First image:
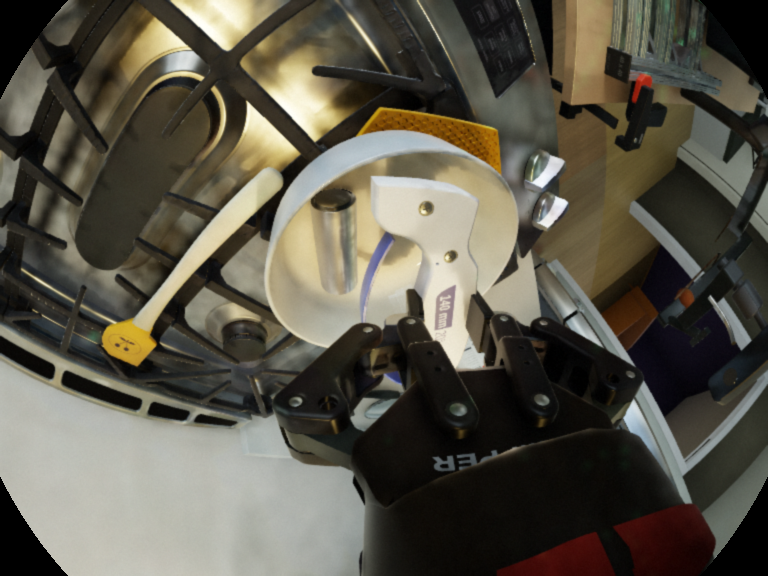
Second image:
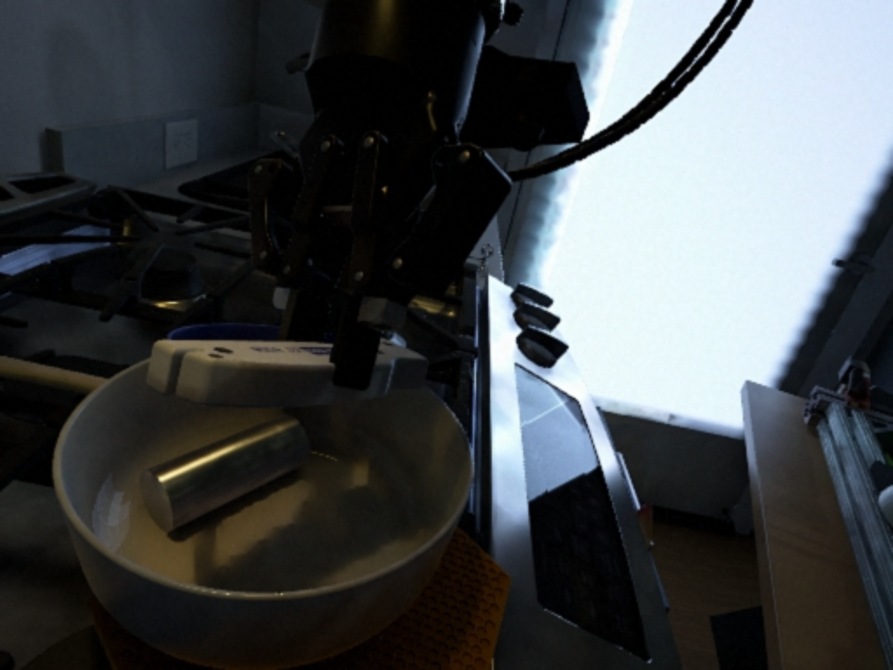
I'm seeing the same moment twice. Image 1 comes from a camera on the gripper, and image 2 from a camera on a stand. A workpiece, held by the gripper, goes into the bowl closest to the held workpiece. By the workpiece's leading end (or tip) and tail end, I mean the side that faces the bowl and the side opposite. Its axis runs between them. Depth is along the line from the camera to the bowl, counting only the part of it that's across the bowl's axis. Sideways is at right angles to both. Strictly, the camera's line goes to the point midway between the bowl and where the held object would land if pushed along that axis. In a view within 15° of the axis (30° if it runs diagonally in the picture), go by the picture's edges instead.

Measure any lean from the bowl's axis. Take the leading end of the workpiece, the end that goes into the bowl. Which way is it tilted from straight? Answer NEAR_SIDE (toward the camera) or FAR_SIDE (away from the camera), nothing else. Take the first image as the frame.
FAR_SIDE
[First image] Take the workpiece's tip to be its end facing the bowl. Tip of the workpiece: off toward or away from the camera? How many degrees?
Away, 18°
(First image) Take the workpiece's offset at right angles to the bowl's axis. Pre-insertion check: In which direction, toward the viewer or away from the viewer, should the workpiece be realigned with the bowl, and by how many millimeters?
Away from the viewer, 8.6 mm
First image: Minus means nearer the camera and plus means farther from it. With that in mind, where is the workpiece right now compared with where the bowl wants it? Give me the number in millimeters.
-8.6 mm
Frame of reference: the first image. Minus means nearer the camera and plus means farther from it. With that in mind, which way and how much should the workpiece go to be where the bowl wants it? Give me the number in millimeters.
+8.6 mm
